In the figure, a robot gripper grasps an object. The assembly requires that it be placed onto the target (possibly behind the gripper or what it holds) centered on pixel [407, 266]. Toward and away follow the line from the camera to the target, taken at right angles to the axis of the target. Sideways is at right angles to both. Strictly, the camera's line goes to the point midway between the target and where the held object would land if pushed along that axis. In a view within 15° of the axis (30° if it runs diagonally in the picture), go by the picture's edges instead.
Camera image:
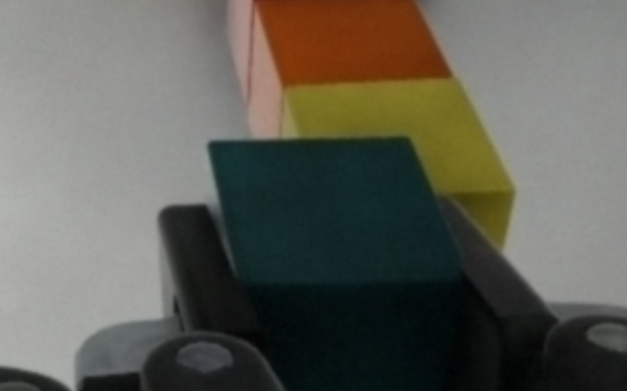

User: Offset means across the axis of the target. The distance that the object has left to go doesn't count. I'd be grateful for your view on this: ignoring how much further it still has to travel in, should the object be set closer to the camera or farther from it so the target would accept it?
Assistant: farther

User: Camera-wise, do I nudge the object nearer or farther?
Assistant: farther

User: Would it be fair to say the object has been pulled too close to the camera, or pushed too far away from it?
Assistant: pulled

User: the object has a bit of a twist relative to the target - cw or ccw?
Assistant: cw

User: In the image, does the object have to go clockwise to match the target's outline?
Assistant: No.

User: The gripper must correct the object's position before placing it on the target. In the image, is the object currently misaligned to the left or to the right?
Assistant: To the left
